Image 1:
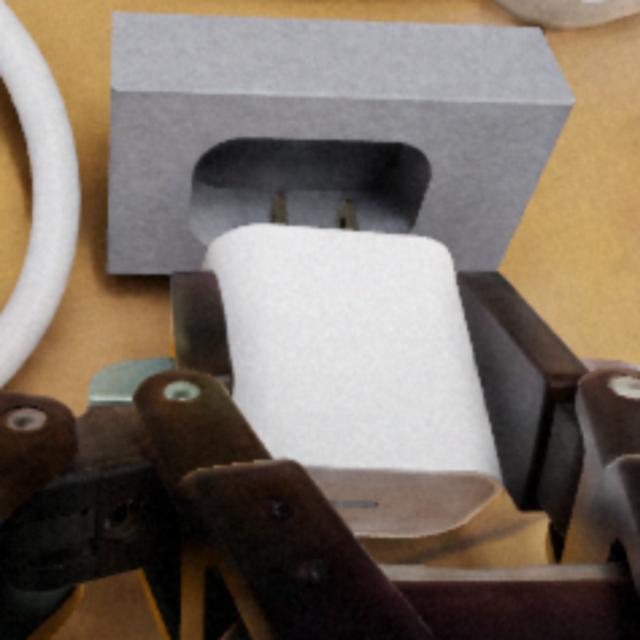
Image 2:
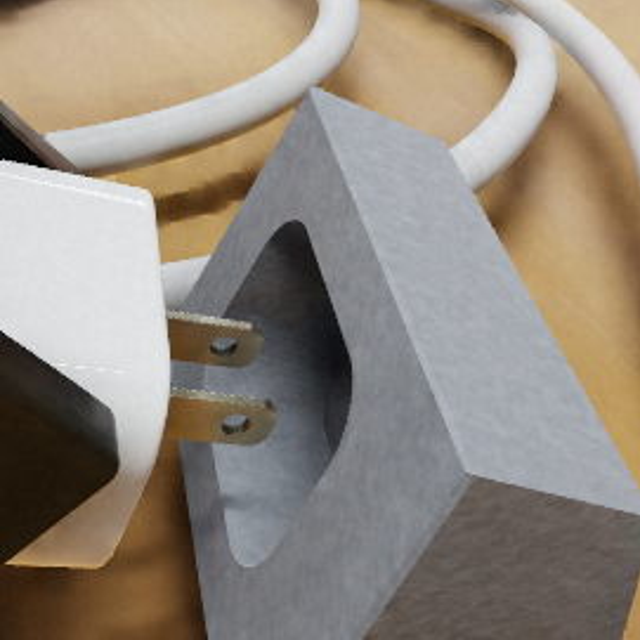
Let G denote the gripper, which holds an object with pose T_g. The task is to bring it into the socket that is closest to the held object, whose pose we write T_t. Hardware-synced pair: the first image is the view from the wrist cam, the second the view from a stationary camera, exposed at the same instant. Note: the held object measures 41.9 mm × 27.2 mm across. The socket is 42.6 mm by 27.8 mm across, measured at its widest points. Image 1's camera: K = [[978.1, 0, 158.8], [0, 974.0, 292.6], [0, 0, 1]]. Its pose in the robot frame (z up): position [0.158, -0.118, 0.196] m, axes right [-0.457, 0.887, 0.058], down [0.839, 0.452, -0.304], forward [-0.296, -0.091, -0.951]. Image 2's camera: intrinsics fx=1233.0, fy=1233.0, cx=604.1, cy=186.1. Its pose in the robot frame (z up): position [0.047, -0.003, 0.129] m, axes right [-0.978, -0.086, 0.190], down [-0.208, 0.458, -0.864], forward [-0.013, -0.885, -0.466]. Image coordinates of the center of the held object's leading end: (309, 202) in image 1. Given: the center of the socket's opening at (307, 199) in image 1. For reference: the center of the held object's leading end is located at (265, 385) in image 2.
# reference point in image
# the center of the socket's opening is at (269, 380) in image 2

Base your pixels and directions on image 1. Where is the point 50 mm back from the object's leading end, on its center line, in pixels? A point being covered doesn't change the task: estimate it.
(345, 456)
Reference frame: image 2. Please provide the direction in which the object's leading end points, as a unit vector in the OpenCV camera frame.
[0.82, 0.21, 0.53]
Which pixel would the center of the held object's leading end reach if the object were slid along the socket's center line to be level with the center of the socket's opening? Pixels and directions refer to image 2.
(268, 385)
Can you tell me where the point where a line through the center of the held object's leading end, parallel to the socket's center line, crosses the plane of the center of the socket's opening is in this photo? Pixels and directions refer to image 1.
(309, 201)
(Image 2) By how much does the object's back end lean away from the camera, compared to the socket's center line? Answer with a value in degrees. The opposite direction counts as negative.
4
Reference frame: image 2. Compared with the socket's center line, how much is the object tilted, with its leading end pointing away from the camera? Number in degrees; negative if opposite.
-4
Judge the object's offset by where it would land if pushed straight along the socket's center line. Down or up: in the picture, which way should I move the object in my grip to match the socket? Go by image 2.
up
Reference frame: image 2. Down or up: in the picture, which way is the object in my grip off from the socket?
down
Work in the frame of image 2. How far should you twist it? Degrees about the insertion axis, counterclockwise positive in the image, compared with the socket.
+6
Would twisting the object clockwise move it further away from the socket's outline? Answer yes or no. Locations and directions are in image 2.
Yes
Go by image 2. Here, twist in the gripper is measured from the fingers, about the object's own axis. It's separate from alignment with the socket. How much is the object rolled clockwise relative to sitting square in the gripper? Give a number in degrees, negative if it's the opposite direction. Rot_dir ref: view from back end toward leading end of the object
8
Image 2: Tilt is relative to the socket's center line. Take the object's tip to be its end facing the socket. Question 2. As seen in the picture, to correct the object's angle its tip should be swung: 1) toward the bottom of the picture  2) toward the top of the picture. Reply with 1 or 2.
1
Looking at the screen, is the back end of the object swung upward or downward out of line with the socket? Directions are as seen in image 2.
downward
